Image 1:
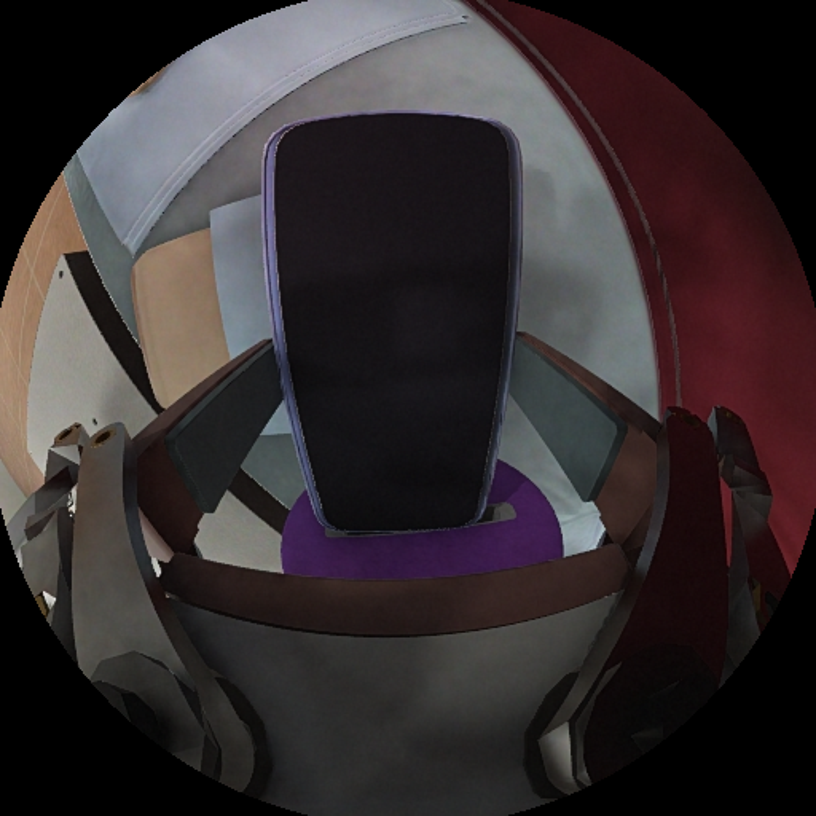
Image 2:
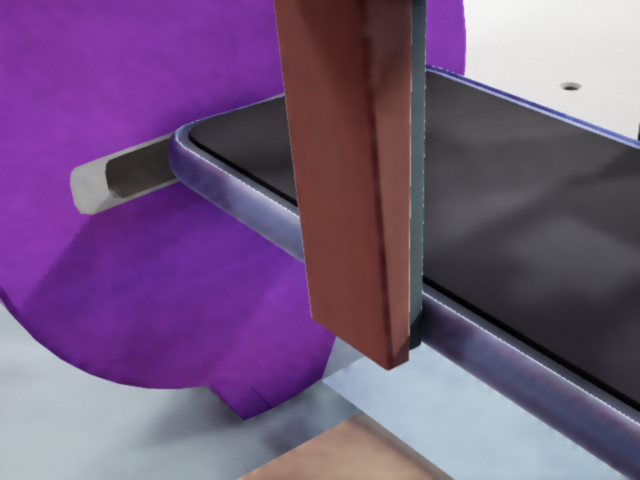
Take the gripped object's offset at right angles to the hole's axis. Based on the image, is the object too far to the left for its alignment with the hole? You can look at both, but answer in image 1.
Yes
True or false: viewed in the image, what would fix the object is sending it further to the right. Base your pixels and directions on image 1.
True
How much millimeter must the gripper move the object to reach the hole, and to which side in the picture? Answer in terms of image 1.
10.5 mm to the right
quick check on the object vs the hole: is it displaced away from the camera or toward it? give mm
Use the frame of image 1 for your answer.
toward the camera, 2.9 mm
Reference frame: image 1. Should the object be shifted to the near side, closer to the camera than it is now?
No
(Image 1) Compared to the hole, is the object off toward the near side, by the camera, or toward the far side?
Toward the near side, 2.9 mm.
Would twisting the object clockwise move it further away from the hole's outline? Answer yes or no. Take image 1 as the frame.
Yes
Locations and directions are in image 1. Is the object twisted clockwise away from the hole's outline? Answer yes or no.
Yes
